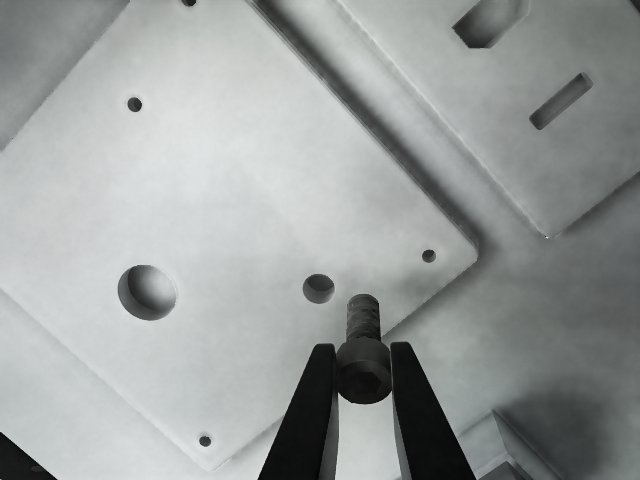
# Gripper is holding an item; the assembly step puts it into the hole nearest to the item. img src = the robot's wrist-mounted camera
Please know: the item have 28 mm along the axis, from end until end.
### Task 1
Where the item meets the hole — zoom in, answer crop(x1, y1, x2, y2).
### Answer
crop(250, 210, 470, 430)
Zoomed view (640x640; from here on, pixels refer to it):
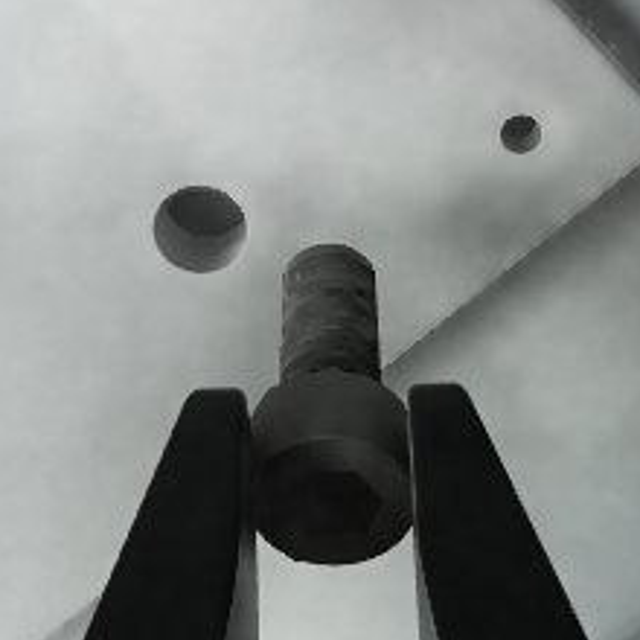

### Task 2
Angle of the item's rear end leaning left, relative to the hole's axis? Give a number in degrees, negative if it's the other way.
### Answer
-2

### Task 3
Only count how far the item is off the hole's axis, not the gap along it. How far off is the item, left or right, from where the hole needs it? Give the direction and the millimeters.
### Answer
12 mm right

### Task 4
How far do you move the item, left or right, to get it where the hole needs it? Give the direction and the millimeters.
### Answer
12 mm left

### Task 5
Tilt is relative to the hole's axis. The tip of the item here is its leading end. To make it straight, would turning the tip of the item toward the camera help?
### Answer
No

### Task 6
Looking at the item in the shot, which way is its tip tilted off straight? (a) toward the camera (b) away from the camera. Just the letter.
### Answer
a

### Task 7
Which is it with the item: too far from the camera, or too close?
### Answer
Too close to the camera, 3 mm.

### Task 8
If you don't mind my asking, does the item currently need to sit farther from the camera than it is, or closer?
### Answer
farther

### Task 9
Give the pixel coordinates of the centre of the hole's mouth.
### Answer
(200, 230)

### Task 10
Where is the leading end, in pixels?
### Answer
(328, 277)

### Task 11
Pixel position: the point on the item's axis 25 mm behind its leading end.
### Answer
(331, 473)

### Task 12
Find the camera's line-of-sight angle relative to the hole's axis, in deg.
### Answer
22 degrees

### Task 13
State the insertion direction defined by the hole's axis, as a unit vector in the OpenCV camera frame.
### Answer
[0.07, -0.29, 0.95]

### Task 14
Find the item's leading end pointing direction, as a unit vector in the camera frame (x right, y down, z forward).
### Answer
[0.06, -0.49, 0.87]

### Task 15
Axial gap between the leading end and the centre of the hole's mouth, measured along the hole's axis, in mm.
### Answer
14 mm

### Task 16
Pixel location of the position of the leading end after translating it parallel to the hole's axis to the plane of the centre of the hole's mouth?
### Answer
(329, 218)

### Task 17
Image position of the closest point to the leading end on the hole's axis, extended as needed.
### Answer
(188, 290)

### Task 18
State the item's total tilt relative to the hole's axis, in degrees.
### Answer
12 degrees
